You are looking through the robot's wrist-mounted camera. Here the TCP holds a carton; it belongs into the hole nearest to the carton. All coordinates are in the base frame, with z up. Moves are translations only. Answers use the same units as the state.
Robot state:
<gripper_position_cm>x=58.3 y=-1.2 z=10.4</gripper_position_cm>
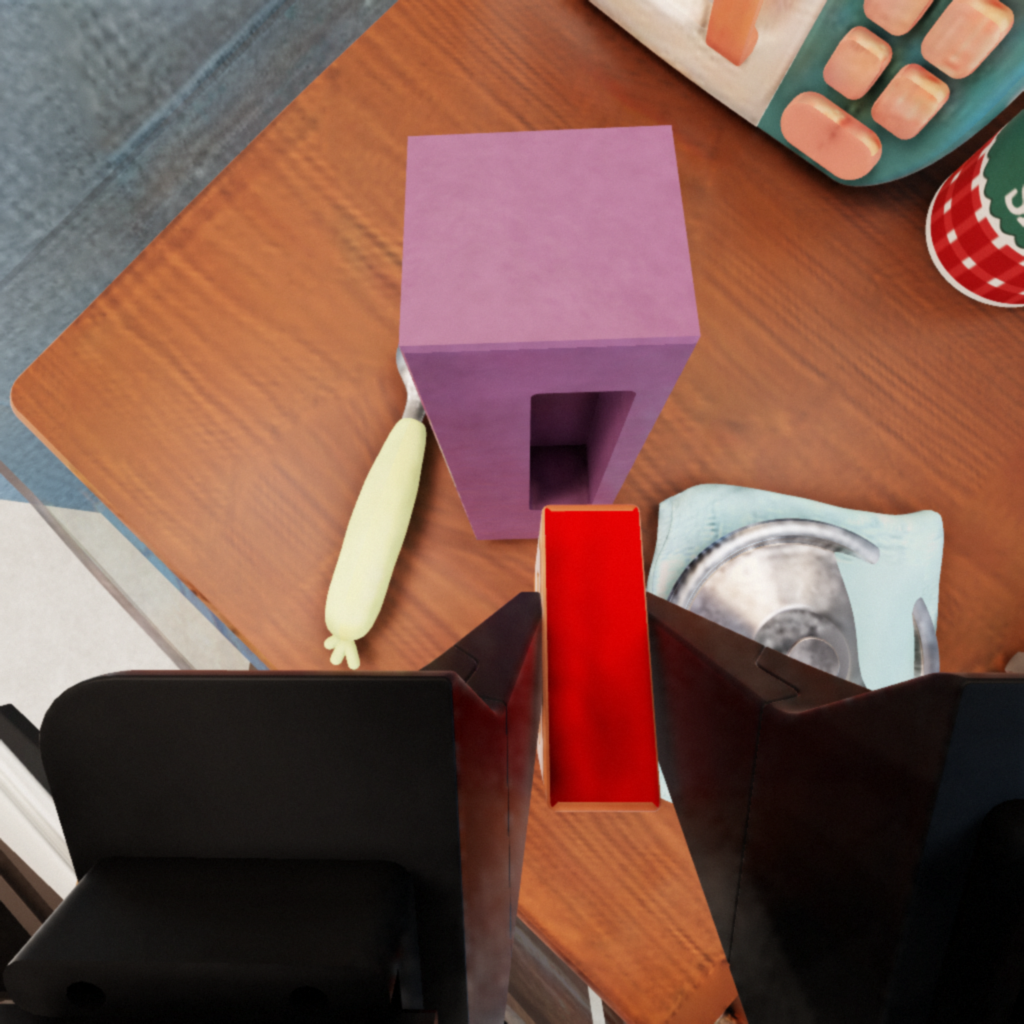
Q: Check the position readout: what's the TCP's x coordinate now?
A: 58.3
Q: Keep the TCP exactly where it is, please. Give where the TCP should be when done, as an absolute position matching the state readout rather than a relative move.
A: x=58.3 y=-1.2 z=10.4
